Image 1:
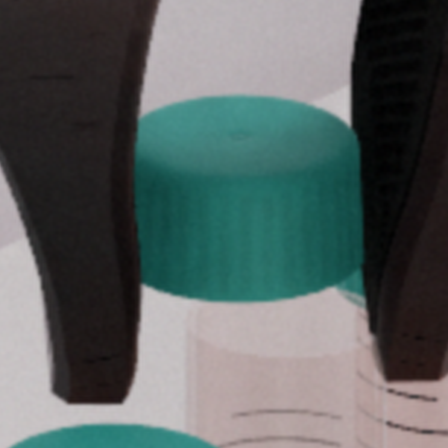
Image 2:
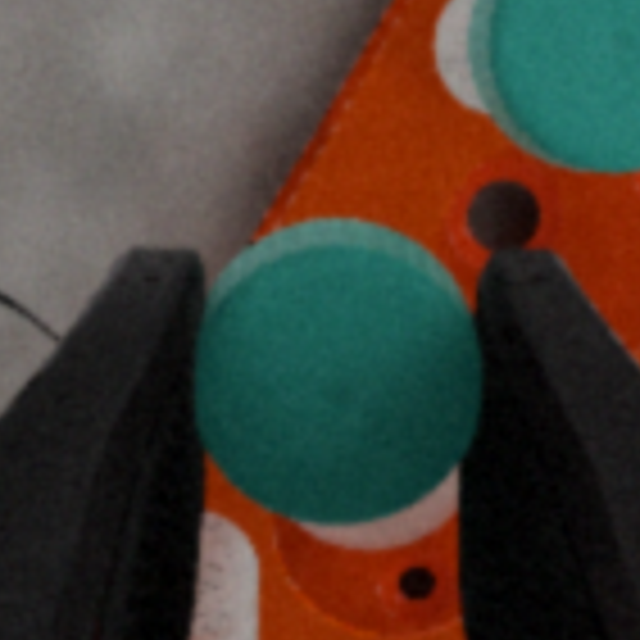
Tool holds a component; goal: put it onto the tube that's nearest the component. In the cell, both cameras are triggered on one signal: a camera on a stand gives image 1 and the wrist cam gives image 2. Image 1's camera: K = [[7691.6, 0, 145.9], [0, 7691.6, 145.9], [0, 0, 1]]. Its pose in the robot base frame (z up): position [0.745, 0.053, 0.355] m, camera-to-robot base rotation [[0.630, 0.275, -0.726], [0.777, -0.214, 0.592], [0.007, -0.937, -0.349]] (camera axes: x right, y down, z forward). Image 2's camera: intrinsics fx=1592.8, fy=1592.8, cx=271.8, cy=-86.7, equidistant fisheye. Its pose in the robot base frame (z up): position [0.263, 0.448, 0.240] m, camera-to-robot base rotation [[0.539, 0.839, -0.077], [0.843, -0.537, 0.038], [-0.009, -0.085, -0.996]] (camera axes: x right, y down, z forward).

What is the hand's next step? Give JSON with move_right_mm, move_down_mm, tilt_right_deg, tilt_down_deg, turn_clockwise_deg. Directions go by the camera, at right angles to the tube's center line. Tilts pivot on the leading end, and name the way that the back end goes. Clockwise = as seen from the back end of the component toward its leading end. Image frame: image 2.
{"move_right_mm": 3.0, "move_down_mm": 7.8, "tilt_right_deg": 1, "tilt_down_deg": -2, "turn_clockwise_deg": 0}
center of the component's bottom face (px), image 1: (239, 253)
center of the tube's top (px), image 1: (286, 319)
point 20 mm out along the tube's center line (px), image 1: (289, 93)
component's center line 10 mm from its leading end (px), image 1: (239, 143)
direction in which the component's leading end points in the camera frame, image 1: [0.00, 0.92, 0.38]
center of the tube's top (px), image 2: (372, 447)
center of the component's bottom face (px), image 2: (335, 357)
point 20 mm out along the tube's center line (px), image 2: (388, 522)
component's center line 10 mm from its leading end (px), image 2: (337, 390)
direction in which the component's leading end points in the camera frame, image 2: [0.02, 0.05, 1.00]
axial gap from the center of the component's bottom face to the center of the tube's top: 3 mm
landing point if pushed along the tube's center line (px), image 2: (333, 349)
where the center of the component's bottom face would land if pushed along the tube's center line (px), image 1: (239, 286)

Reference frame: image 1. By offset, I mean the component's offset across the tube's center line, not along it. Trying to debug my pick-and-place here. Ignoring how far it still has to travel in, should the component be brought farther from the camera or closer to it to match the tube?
Closer

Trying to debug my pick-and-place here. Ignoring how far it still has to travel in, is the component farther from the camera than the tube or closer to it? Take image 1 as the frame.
Farther
